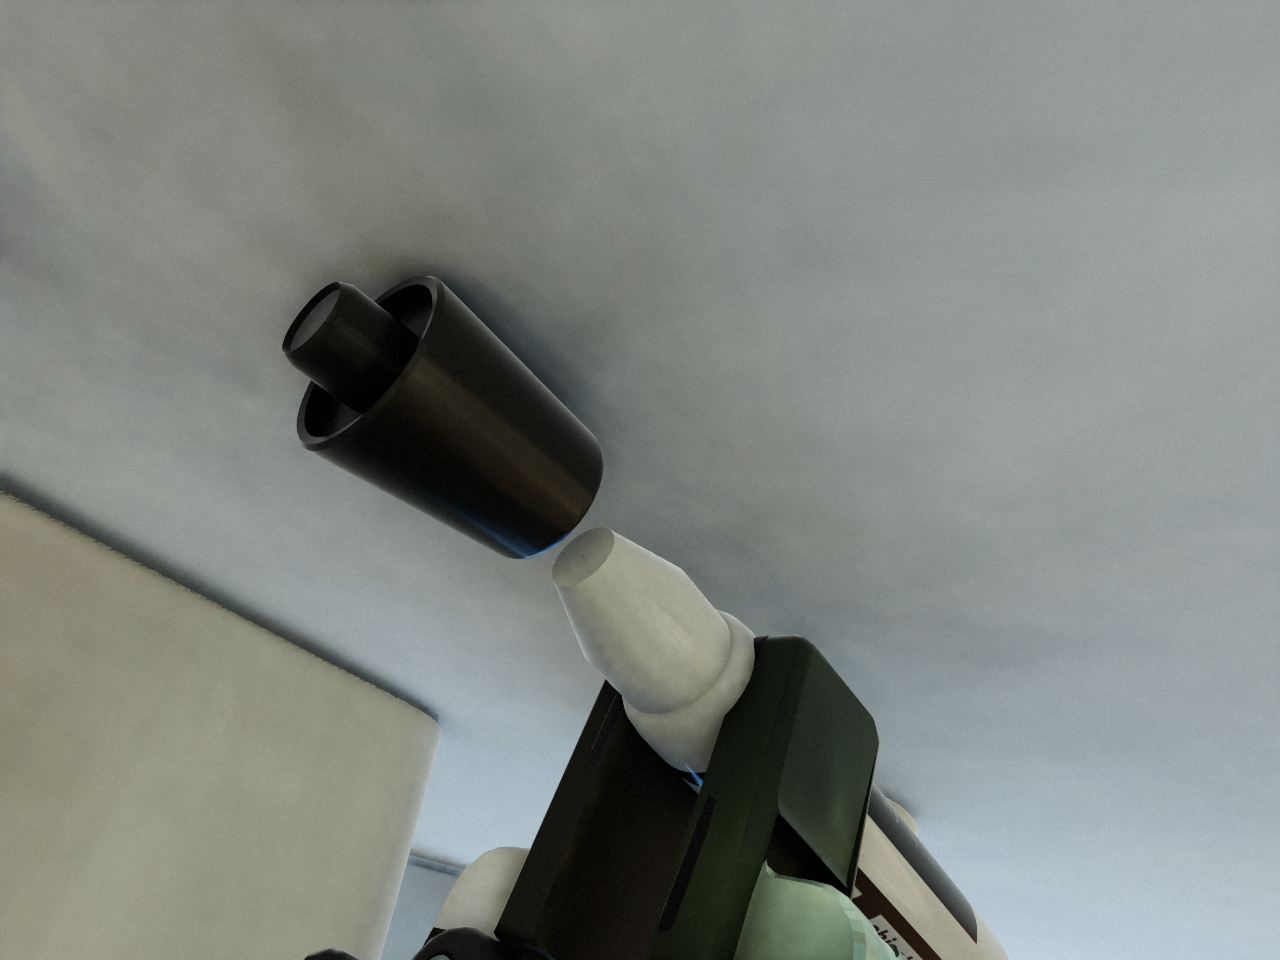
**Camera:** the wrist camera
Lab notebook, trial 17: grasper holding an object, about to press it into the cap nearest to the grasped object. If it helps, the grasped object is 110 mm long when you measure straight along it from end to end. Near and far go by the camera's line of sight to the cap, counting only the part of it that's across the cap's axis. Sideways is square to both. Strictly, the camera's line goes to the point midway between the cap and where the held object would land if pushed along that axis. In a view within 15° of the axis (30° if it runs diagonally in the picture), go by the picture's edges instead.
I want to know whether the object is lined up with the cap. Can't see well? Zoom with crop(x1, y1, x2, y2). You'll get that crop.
crop(290, 360, 750, 820)
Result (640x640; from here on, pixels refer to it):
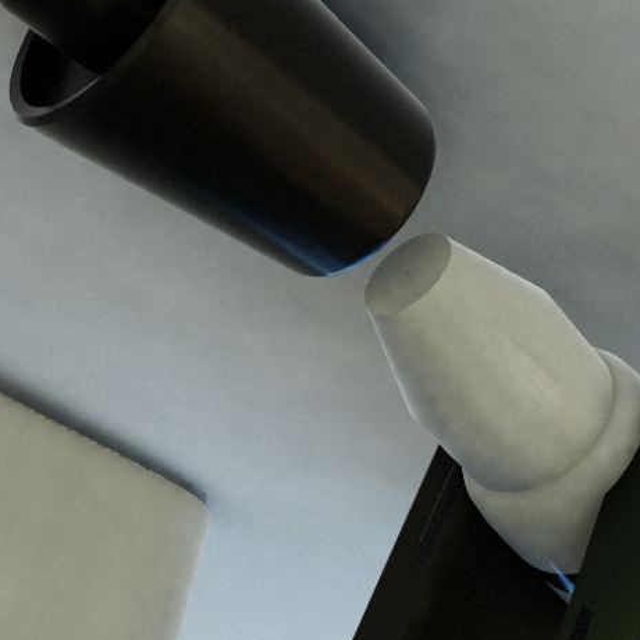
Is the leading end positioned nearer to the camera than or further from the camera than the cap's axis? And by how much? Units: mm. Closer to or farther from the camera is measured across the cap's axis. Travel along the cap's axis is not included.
Nearer, 3.0 mm
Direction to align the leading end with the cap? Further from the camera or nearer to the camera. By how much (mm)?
Further, 3.0 mm
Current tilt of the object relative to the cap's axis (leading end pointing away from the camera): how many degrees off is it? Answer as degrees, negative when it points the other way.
6
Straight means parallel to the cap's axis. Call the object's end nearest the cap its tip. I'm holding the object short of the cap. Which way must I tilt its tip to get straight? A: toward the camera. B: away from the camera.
A
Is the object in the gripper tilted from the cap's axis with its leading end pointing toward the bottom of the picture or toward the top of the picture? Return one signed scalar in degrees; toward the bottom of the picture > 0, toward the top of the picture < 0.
-11
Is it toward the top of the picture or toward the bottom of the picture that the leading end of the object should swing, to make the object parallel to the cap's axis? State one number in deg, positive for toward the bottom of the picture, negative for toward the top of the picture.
11
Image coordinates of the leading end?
(407, 272)
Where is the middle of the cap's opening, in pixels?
(358, 187)
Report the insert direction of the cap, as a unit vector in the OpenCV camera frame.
[-0.61, -0.52, -0.60]
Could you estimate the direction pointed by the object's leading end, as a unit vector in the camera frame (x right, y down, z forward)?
[-0.54, -0.68, -0.49]
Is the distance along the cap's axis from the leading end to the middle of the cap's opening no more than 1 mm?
No
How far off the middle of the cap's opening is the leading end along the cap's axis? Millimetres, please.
6.1 mm
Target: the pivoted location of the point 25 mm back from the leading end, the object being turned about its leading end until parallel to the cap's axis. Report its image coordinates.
(592, 405)
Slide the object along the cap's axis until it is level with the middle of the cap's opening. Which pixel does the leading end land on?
(352, 233)
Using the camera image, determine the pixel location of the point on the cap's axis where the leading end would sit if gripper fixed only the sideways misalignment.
(411, 227)
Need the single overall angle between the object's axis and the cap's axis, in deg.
12°
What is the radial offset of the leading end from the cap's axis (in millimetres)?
4.2 mm
